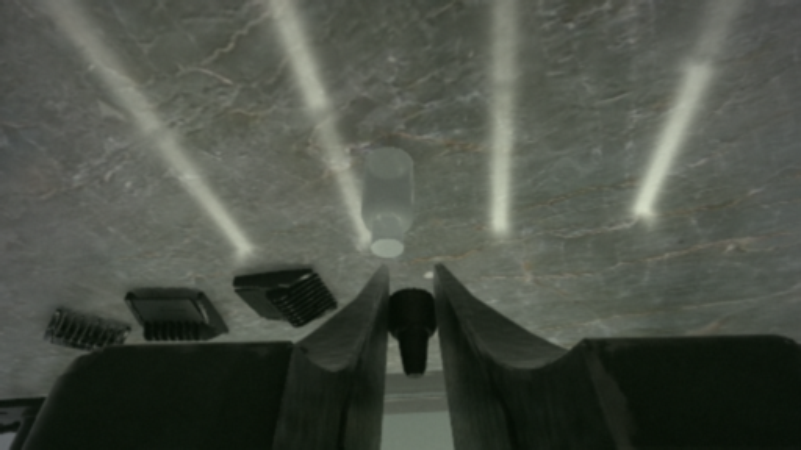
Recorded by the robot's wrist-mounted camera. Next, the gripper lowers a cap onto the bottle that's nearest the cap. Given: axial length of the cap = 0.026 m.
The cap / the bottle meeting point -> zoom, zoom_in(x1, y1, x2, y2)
zoom_in(300, 160, 510, 370)
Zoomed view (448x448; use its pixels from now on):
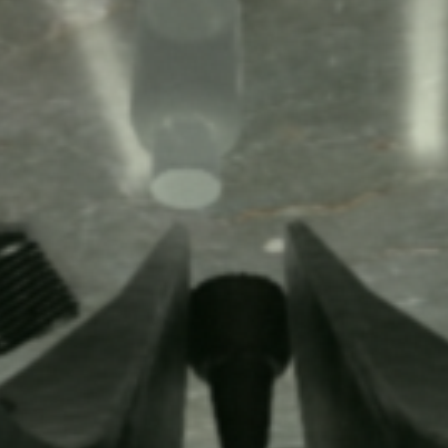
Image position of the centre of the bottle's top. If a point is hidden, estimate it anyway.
(185, 189)
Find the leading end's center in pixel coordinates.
(236, 298)
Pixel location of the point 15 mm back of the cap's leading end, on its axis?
(241, 388)
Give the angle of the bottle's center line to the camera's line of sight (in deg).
54
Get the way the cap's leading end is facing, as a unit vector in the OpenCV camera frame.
[-0.03, -0.77, 0.64]
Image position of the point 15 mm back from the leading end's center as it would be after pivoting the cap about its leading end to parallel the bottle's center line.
(238, 389)
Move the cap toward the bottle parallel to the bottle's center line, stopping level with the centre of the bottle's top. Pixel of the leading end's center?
(234, 198)
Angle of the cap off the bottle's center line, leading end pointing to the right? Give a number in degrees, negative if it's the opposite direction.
-2
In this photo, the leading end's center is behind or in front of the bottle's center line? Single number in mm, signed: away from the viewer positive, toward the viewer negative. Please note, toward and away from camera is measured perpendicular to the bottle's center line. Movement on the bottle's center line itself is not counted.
+2.7
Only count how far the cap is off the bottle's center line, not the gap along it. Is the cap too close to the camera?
No.
